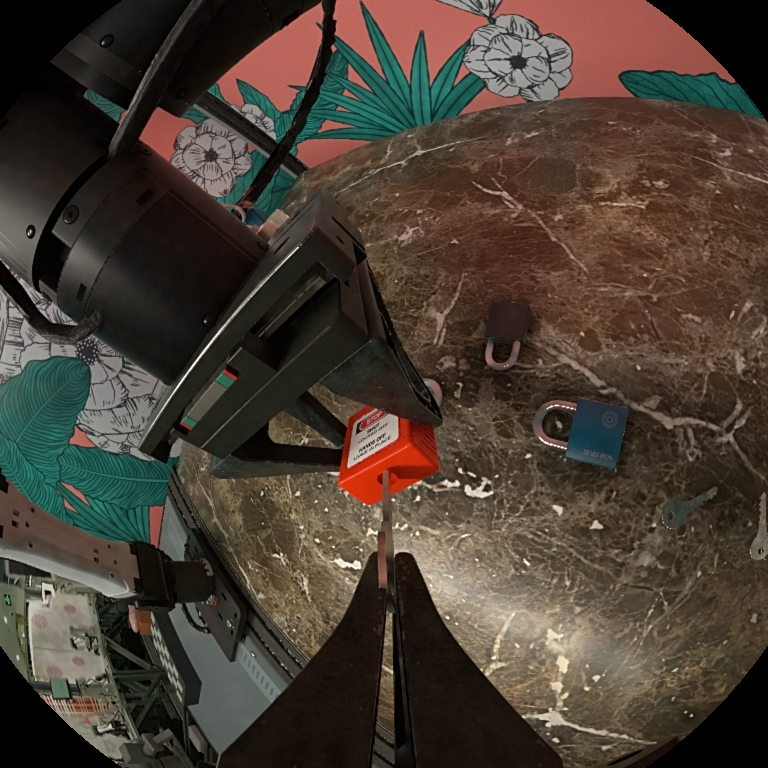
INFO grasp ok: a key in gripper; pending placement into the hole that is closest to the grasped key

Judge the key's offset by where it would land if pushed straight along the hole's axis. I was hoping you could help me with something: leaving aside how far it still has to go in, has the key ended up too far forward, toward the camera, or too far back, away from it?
forward
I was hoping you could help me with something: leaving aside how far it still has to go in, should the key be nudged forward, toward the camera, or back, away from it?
back
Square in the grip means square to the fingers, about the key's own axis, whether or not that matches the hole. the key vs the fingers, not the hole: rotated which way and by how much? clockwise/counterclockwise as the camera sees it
counterclockwise, 11°
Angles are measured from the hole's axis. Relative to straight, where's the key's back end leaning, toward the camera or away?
It's leaning toward the camera.
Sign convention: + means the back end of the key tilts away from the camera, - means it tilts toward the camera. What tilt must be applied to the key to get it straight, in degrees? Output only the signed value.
+7
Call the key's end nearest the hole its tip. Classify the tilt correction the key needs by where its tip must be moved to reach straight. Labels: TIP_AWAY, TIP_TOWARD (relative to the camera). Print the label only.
TIP_TOWARD
